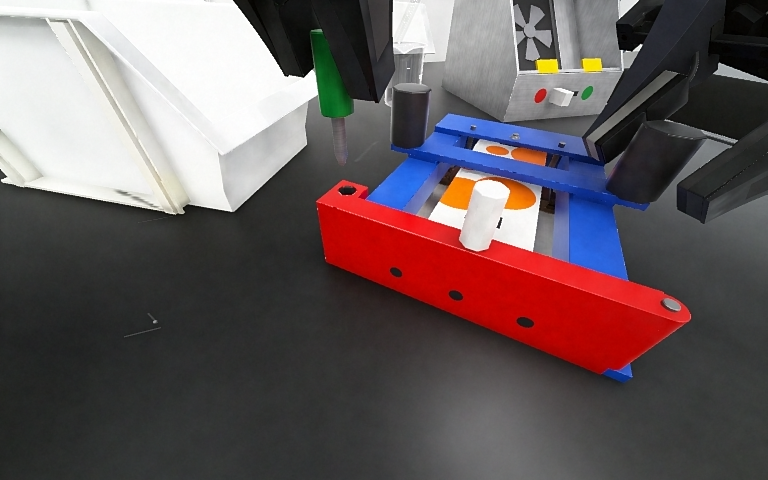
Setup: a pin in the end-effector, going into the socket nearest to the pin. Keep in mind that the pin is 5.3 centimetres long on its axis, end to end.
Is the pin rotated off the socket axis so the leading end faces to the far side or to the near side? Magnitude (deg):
near side, 1°
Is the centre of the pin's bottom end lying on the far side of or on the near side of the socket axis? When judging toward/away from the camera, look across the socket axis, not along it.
far side
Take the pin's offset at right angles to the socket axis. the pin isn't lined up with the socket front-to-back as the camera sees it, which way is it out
back, away from the camera
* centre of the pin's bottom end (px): (342, 164)
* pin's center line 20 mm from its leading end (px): (338, 122)
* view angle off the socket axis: 58°
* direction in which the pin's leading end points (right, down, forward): [-0.01, 0.75, 0.66]
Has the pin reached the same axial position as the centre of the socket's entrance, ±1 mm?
no
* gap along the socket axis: 0.0129 m
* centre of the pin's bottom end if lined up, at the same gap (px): (345, 167)
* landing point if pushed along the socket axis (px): (343, 187)
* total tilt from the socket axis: 1°
